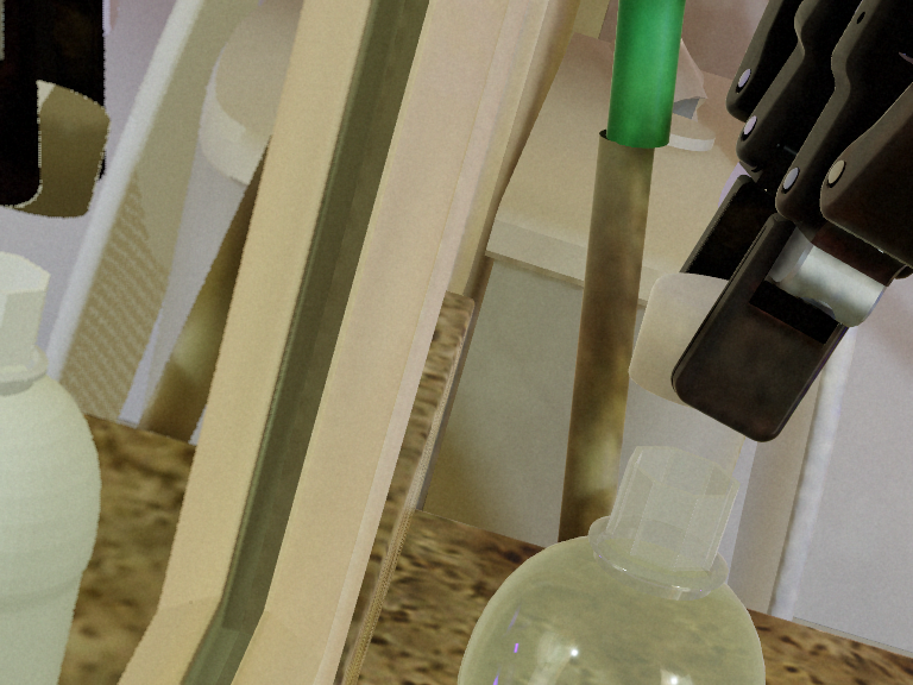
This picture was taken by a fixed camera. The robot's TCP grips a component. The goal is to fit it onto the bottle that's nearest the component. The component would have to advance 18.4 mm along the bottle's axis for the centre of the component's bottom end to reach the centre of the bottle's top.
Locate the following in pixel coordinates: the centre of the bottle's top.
[684, 471]
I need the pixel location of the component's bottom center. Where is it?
[700, 390]
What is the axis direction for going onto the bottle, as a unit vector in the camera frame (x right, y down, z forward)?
[-0.26, 0.90, 0.34]
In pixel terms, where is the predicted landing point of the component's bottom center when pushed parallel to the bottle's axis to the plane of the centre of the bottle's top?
[671, 478]
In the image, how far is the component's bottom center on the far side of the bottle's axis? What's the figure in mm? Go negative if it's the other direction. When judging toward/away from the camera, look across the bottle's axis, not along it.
-5.2
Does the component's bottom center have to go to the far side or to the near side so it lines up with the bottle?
far side
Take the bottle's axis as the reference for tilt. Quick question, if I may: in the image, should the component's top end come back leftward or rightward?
It should come back 3° rightward.
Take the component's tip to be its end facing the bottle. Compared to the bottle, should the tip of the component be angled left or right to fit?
Left.
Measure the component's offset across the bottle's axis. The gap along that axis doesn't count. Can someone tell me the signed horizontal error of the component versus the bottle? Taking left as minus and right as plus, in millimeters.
-2.0 mm
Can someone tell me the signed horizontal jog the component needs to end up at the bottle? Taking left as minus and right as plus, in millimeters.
+2.0 mm
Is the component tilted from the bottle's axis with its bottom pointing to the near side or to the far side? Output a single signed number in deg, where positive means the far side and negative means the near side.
-5
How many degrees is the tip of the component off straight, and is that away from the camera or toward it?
5°, toward the camera
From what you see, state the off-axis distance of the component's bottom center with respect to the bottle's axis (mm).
5.5
